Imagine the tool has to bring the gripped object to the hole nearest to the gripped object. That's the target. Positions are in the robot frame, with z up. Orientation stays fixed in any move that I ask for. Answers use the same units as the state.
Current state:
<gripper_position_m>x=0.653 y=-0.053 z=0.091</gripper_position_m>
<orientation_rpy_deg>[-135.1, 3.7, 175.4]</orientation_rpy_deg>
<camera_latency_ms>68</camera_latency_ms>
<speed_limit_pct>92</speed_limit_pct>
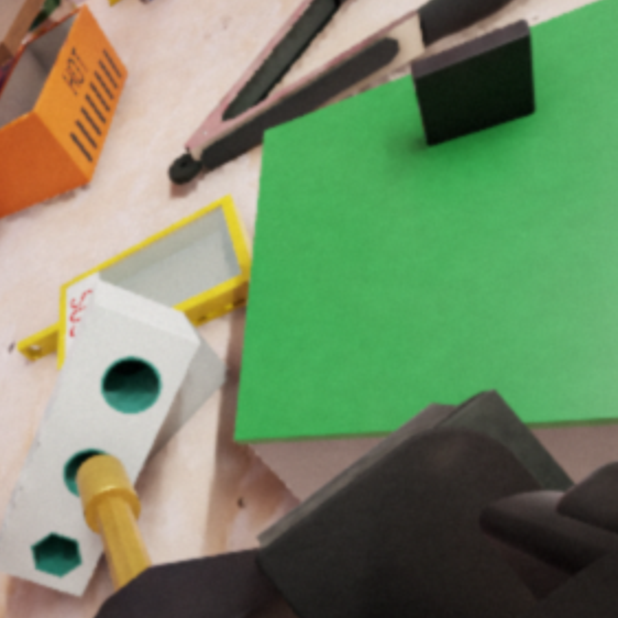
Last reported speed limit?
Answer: 92%
